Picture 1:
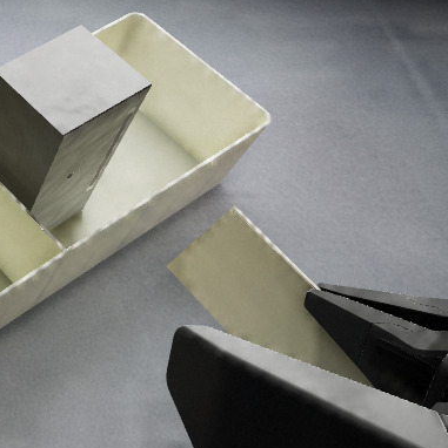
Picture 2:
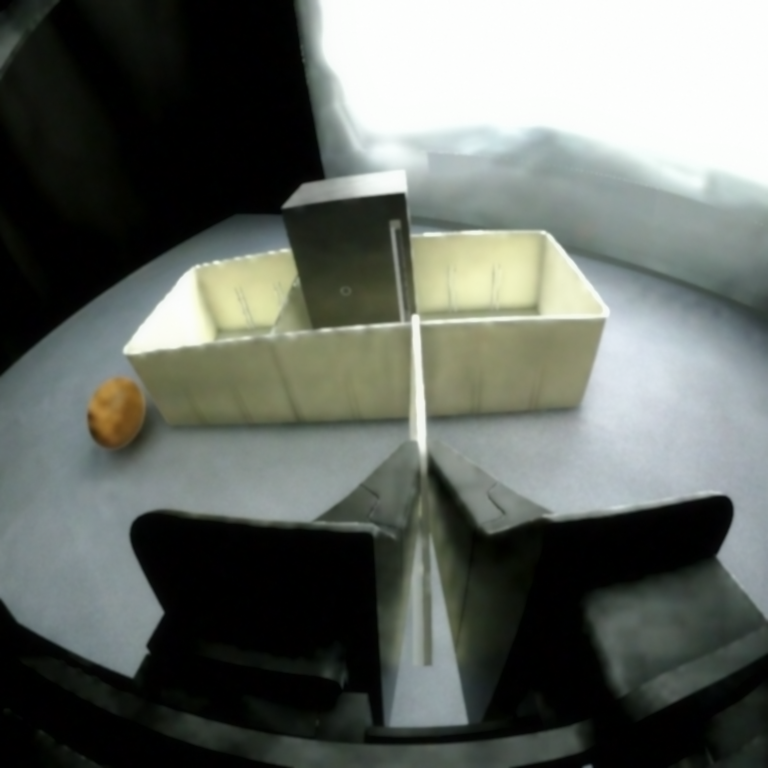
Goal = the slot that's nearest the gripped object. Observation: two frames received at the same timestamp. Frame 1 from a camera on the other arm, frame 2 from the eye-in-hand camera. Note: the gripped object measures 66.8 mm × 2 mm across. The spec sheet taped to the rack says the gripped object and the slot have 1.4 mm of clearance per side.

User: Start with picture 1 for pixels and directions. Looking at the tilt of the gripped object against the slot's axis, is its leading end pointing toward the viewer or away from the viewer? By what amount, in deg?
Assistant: toward, 4°

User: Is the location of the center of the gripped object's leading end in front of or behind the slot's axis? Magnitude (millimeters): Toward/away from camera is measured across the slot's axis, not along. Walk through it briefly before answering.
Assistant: Picture 1: leading end at (197, 237), slot at (109, 152)
Picture 2: leading end at (413, 377), slot at (402, 285)
Let g be the gap along the axis, d the offset away from picture 1's camera, and s the offset downward in picture 1
s ≈ 1.5 mm
In picture 1 it looks 68.0 mm out along the axis: 0.96 g + 0.27 d = 68.0
In picture 2 it looks 4.6 mm across the axis (right is positive): 0.71 d - 0.7 s = 4.6
Solving: g = 68.6 mm, d = 8.0 mm
=> behind, 8.0 mm

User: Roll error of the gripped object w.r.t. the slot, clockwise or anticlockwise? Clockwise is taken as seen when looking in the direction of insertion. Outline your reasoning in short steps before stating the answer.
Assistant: Across its leading end, its midline runs from (166, 264) to (233, 206)
Matched to the slot, that would run from (169, 262) to (230, 208)
So it's rolled about 5° clockwise
=> clockwise
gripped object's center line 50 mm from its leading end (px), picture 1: (266, 308)
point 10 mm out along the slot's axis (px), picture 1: (121, 163)
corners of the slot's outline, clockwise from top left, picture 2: (390, 227), (400, 227), (411, 335), (403, 335)
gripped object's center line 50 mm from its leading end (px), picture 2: (417, 482)
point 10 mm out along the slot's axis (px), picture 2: (402, 294)
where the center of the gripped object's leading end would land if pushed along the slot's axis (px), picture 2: (410, 295)
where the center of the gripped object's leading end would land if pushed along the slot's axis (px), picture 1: (110, 156)
